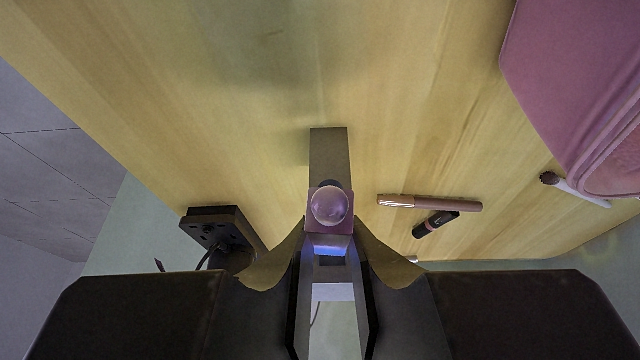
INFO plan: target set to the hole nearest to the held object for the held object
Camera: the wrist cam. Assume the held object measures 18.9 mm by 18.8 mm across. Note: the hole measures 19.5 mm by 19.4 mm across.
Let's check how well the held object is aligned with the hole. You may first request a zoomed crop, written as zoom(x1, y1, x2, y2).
zoom(260, 150, 410, 300)
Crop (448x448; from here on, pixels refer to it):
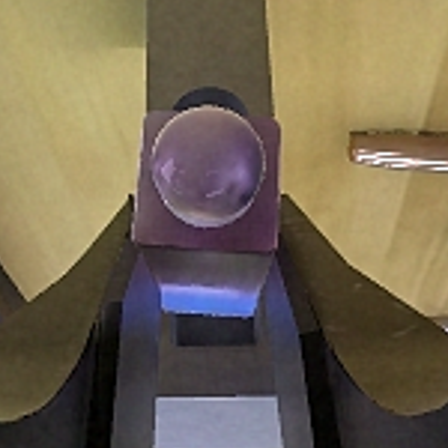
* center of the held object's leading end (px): [210, 268]
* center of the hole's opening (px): [214, 300]
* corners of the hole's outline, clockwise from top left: [169, 259], [257, 257], [262, 344], [169, 346]
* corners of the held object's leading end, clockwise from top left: [168, 220], [257, 226], [253, 318], [161, 311]
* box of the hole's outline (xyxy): [169, 257, 262, 346]
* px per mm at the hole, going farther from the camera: 4.5
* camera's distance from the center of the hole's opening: 19.1 cm
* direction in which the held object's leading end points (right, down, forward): [0.04, 0.36, 0.93]
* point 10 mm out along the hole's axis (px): [214, 284]
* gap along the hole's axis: 12.3 mm
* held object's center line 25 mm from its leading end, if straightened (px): [207, 216]
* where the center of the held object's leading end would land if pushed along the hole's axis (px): [211, 289]
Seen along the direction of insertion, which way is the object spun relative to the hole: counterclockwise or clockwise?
It's spun clockwise.
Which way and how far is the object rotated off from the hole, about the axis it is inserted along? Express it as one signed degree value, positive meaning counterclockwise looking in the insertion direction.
-5.2°
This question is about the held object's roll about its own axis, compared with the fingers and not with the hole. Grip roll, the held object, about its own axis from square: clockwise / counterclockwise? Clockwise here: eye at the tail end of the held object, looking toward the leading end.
clockwise
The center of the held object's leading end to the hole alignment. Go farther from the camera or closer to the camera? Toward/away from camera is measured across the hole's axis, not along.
closer
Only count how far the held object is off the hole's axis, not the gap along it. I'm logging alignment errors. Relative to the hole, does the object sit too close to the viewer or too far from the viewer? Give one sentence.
It sits too far from the viewer.
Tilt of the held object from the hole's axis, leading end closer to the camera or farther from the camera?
farther
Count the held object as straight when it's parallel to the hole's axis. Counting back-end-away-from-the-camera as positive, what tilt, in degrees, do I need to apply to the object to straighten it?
12.1 degrees
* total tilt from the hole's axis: 12.1°
